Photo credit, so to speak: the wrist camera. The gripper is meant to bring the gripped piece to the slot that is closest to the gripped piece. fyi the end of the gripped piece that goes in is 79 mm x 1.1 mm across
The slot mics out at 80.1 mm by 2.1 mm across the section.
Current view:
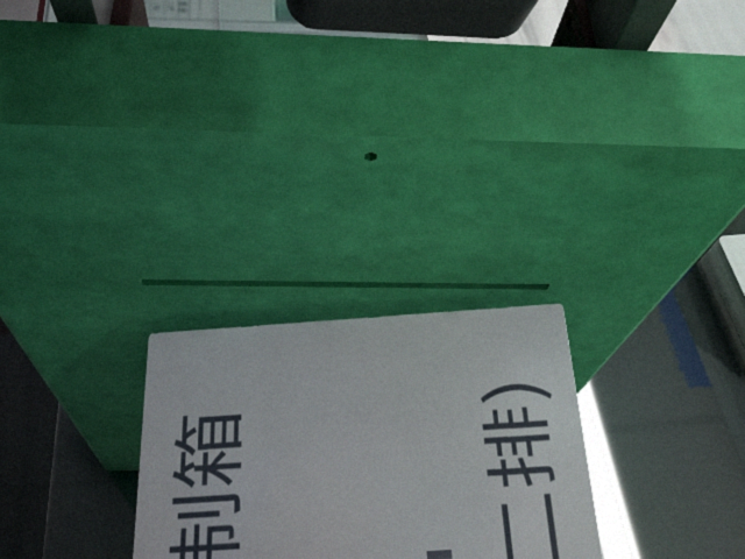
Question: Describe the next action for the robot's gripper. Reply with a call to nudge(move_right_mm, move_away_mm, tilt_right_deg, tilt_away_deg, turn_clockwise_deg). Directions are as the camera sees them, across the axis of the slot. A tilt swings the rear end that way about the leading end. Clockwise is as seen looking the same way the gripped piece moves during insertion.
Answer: nudge(-0.3, -0.1, 0, -7, 11)
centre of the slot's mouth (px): [350, 284]
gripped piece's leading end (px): [353, 318]
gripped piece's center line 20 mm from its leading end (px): [357, 422]
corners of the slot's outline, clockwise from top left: [138, 279], [550, 284], [547, 289], [140, 285]
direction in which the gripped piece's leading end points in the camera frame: [-0.05, -0.92, 0.39]
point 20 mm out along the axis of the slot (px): [353, 380]
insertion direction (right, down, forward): [-0.05, -0.86, 0.50]
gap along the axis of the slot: 7 mm
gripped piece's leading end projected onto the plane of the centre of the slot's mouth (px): [351, 284]
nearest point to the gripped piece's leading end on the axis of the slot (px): [351, 318]
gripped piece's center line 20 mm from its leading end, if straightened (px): [357, 418]
